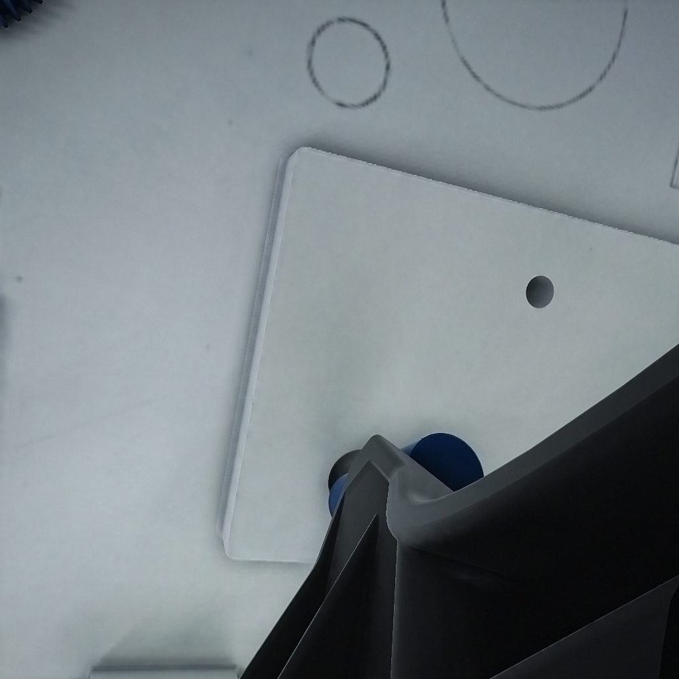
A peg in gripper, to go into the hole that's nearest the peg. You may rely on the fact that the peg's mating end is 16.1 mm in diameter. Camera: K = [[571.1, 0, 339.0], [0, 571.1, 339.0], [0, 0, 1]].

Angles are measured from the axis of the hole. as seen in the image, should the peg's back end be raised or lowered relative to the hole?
it should be lowered.
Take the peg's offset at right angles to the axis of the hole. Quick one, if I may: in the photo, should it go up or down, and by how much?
Up, 4.5 mm
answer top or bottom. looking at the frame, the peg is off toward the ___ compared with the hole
bottom
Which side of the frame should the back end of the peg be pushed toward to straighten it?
Left
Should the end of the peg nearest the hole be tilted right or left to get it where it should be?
right
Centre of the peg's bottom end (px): (357, 503)
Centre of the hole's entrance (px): (358, 480)
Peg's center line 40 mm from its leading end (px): (424, 481)
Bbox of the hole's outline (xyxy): [328, 449, 388, 510]
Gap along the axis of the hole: 4.4 mm
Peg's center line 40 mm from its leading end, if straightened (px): (420, 584)
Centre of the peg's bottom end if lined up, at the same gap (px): (364, 486)
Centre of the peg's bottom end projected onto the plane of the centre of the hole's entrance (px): (352, 497)
